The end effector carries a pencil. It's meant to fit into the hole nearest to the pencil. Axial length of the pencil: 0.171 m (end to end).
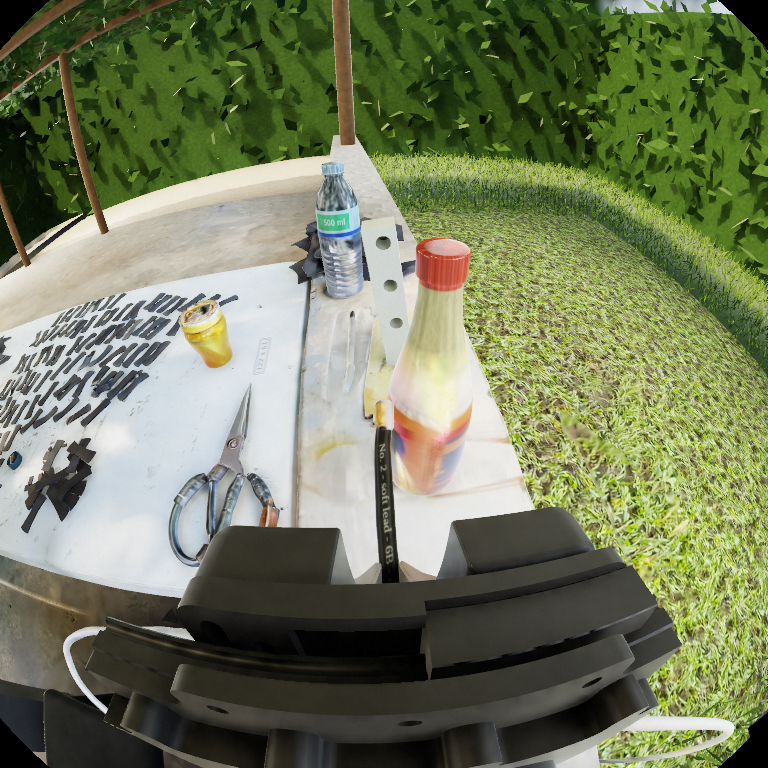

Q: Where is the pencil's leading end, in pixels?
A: (384, 405)
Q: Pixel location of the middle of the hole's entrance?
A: (390, 285)
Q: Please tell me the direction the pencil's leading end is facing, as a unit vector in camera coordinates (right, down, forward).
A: [-0.03, -0.67, 0.74]
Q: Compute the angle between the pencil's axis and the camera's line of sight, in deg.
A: 45 degrees
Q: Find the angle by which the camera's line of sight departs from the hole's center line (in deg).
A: 29 degrees
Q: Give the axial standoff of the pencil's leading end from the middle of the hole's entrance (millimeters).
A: 153.3 mm
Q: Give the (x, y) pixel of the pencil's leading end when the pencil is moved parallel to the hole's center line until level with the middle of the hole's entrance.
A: (381, 285)
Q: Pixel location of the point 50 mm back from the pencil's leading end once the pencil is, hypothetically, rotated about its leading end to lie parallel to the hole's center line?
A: (385, 473)
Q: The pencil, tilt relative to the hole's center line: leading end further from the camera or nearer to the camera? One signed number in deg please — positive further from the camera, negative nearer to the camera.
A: +3
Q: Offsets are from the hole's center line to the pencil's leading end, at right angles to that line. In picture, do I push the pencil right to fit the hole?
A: Yes
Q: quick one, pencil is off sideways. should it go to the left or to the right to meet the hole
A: to the right
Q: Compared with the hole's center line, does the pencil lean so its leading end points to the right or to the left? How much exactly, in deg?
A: left, 1 degree
